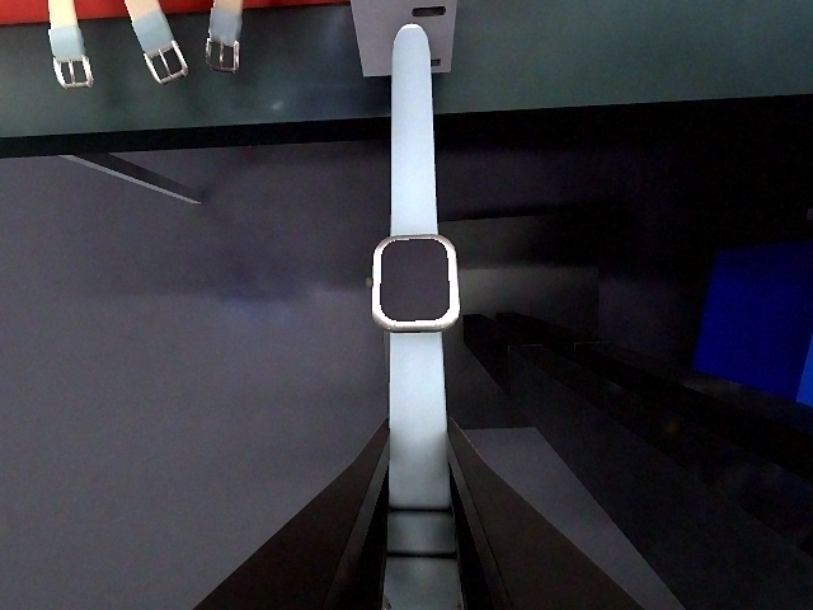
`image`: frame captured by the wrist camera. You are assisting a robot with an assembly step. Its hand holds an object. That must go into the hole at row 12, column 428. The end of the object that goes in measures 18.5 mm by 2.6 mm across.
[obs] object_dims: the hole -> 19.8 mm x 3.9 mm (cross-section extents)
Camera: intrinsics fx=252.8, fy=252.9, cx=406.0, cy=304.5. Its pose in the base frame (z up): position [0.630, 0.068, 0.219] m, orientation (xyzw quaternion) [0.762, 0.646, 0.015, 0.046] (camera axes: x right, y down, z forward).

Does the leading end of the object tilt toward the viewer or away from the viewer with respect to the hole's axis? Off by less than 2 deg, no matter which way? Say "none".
Toward
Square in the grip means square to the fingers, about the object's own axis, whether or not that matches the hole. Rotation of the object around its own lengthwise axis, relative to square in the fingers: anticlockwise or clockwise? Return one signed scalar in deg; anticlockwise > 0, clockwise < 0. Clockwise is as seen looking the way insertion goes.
1
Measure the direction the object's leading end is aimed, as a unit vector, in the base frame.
[-0.93, 0.14, -0.33]
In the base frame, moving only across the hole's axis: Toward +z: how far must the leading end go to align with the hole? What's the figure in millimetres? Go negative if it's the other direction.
0.0
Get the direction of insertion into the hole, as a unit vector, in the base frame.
[-0.91, 0.14, -0.40]
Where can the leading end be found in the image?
(410, 26)
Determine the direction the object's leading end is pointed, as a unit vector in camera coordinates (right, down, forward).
[-0.01, -0.97, 0.25]
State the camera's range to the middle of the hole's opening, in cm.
22.5 cm
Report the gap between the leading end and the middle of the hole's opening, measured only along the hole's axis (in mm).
13.0
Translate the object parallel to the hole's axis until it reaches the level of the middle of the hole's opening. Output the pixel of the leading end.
(410, 13)
